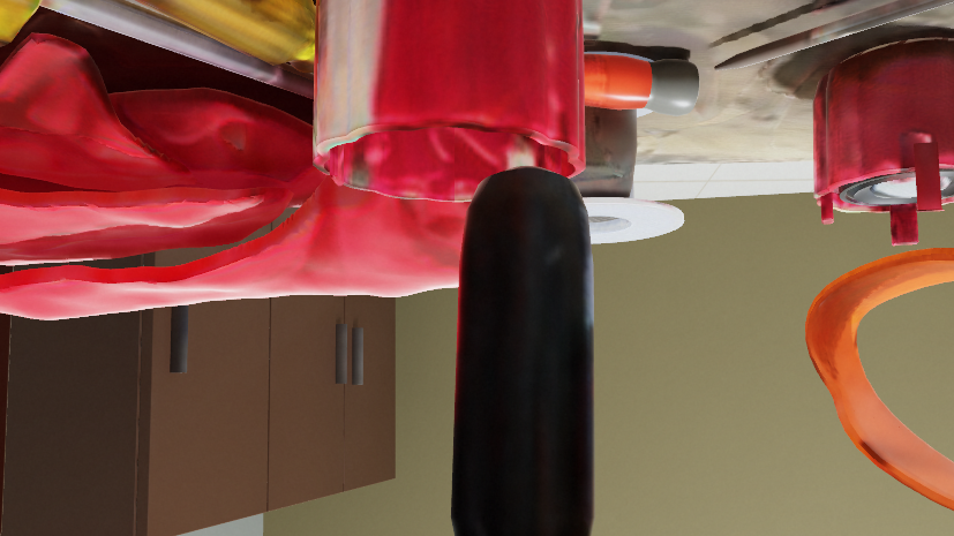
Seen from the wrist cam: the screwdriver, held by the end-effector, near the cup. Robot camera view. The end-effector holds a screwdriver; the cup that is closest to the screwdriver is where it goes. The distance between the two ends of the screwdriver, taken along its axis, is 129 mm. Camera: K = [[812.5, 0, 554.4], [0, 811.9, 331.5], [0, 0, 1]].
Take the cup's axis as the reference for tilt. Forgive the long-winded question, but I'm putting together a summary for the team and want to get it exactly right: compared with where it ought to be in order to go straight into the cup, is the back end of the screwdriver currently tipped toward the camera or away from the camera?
Toward
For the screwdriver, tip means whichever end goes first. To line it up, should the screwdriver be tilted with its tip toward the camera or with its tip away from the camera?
Tilt it 11.2° with its tip toward the camera.
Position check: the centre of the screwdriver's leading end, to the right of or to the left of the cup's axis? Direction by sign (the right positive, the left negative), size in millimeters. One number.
+13.1
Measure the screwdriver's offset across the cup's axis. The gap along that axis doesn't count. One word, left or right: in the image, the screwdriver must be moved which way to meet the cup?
left
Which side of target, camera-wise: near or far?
Near.
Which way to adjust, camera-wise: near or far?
Far.
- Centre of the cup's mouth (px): (452, 168)
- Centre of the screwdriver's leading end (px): (527, 179)
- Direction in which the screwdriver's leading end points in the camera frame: [0.00, -0.96, 0.29]
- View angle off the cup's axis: 73.3°
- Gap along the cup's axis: 8.8 mm
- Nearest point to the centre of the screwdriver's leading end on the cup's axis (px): (452, 214)
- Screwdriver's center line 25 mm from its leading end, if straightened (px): (530, 334)
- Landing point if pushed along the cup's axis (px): (527, 126)
